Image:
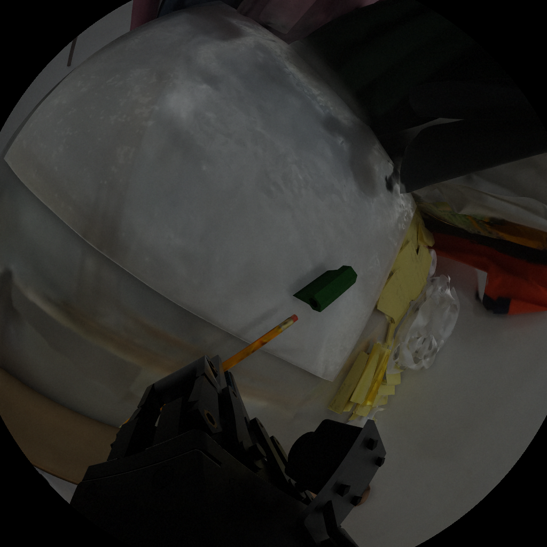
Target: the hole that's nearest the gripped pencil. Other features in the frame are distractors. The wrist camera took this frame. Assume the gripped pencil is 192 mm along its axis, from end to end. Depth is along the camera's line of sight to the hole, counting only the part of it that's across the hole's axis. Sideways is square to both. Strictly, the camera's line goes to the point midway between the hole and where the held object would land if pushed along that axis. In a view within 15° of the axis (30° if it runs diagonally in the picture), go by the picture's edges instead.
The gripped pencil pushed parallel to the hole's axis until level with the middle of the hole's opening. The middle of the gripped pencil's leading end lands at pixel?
(311, 305)
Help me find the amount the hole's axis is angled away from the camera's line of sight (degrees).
64°
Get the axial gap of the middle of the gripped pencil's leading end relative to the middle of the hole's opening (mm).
18.5 mm
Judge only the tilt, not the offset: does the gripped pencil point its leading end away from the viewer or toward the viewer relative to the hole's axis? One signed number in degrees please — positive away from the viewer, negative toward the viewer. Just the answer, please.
1
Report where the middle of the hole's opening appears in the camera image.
(313, 302)
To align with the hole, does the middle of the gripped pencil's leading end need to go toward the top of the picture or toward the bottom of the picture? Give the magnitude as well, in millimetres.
Up, 0.5 mm
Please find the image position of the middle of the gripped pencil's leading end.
(296, 316)
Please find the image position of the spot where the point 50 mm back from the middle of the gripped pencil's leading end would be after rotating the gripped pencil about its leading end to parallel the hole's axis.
(250, 349)
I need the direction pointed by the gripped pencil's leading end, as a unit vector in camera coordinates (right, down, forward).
[0.79, -0.48, 0.39]
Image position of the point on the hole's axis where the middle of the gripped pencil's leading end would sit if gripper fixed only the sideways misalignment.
(298, 314)
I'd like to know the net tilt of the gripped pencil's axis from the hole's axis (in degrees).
1°
